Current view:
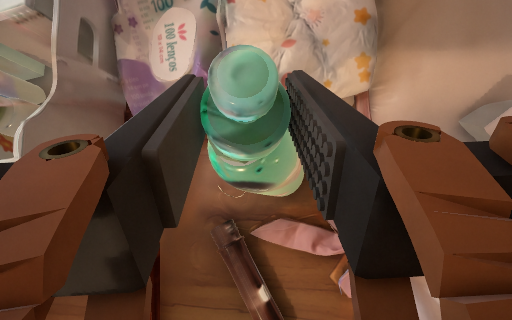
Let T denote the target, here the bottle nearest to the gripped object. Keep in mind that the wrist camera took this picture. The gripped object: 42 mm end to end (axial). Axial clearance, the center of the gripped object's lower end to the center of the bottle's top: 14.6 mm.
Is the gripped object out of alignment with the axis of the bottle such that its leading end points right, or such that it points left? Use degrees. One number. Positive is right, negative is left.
-14.3

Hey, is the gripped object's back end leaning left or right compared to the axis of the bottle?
right

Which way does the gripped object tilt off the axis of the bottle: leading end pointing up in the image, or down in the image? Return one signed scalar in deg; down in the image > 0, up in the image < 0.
-0.1

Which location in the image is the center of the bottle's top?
(233, 131)

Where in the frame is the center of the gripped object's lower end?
(246, 122)

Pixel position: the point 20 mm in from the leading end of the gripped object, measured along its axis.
(245, 104)

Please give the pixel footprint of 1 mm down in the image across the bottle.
2.0

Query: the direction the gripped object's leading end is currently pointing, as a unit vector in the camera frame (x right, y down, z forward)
[-0.01, 0.16, 0.99]

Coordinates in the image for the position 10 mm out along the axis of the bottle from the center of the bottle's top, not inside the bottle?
(226, 125)

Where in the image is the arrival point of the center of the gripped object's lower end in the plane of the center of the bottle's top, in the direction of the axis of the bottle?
(254, 131)
